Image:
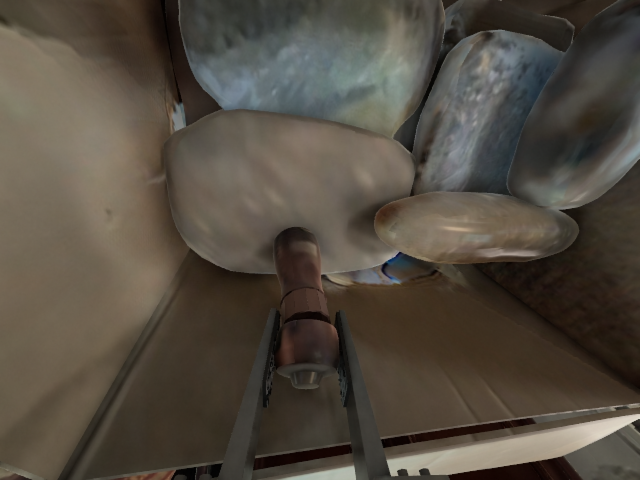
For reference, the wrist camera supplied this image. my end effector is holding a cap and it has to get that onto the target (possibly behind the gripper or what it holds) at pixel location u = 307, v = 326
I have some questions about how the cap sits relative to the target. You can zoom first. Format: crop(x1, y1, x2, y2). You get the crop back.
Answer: crop(190, 270, 350, 430)
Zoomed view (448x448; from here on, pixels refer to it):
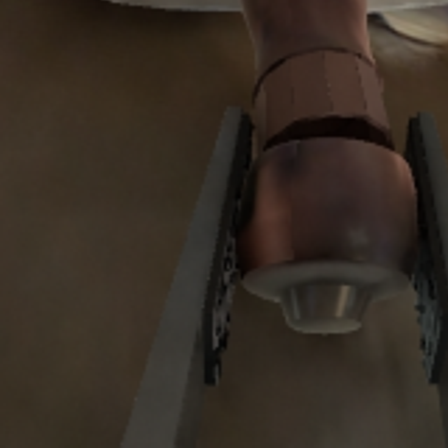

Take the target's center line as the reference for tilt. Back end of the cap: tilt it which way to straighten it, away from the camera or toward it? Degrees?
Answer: Toward the camera, 12°

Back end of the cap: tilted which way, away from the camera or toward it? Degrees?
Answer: Away from the camera, 12°

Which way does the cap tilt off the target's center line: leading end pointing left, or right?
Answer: Right

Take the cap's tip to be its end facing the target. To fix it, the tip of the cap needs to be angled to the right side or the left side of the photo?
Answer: It needs to be angled to the left side.

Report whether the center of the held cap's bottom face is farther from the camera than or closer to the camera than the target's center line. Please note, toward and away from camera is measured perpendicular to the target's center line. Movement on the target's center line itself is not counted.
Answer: Closer

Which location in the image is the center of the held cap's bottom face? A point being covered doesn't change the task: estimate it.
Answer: (329, 174)

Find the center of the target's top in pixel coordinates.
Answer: (328, 159)

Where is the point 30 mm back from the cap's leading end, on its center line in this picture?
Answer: (325, 322)

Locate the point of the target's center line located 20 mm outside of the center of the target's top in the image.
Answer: (339, 236)

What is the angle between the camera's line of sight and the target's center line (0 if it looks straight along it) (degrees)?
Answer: 54°

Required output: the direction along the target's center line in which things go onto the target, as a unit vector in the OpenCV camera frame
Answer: [-0.17, -0.52, 0.84]

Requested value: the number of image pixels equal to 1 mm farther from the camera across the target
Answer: 2.5

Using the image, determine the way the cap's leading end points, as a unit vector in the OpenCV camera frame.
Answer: [-0.01, -0.70, 0.71]

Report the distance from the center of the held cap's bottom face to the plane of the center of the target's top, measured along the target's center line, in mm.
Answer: 5.9 mm

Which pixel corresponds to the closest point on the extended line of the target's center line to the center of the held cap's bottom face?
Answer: (331, 180)

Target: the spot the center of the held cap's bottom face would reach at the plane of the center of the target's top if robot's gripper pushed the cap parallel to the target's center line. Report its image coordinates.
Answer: (326, 153)

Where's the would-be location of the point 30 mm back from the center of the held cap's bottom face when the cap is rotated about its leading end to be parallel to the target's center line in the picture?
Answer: (348, 307)

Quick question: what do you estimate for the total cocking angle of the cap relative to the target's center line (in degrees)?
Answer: 16°
